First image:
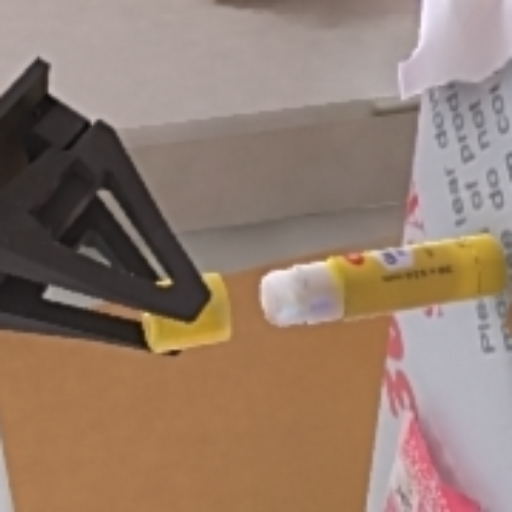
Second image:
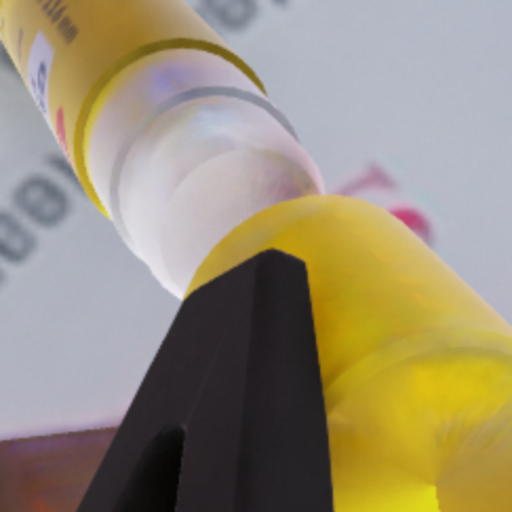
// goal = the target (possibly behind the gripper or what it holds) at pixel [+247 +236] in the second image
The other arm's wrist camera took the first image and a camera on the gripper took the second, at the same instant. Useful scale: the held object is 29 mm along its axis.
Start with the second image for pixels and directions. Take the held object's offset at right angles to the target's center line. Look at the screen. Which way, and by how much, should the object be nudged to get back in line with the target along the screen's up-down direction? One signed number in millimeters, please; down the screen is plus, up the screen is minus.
-2 mm

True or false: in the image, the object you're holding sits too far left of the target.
False
